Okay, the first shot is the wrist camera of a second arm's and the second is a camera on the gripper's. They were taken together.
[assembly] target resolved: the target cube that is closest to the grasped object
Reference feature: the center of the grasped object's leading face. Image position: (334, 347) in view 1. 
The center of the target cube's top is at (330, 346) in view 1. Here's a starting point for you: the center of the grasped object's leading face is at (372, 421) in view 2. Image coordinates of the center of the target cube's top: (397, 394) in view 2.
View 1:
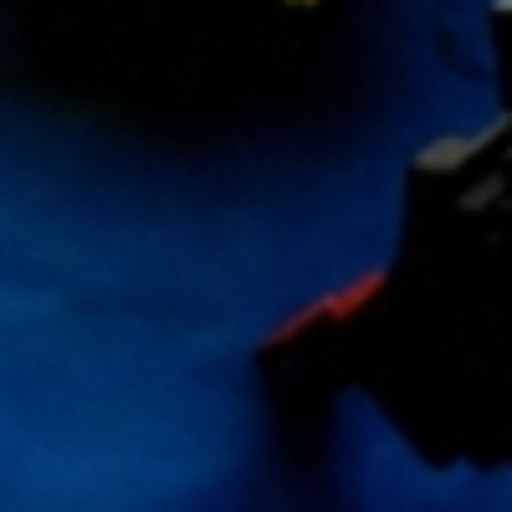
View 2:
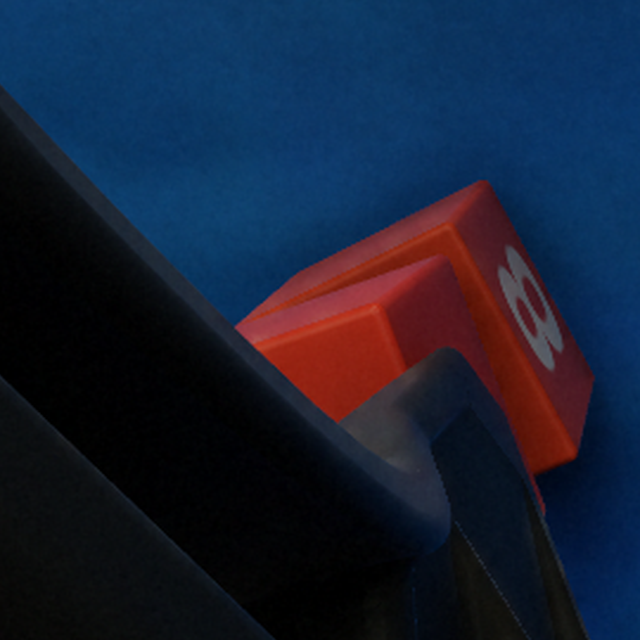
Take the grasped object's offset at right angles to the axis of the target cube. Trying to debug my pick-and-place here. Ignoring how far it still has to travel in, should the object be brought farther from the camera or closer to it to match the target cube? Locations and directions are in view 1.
Farther

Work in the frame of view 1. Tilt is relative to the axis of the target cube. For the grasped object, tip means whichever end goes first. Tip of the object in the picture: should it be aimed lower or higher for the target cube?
higher

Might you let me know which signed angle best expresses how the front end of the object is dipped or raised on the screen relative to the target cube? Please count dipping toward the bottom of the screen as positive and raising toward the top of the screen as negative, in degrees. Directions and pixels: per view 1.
+4.1°

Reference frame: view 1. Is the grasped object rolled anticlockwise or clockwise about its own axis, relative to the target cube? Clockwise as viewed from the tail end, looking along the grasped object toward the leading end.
clockwise

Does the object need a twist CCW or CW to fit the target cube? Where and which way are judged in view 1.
It needs a 6.5° twist CCW.

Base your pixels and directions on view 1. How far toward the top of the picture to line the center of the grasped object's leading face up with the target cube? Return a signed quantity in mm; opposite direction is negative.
+1.2

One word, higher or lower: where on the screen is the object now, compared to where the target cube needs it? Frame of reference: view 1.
lower

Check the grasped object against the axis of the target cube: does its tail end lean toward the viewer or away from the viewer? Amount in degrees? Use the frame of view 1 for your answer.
toward, 1.5 degrees

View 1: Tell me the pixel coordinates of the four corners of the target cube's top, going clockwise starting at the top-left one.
(287, 335), (333, 294), (372, 356), (326, 399)

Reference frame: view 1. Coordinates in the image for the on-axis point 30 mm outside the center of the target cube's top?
(374, 325)

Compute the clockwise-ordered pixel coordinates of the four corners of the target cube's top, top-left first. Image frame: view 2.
(223, 332), (450, 218), (582, 460), (347, 559)

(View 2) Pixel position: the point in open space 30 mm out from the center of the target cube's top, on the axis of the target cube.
(334, 494)

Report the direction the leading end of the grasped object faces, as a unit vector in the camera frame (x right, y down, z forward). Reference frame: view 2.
[0.34, -0.10, 0.94]

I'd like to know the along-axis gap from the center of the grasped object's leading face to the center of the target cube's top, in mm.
4.6 mm

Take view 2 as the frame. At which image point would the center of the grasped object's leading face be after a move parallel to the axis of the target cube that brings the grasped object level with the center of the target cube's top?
(381, 408)

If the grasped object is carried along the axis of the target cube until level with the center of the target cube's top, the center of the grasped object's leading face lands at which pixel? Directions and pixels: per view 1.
(327, 350)
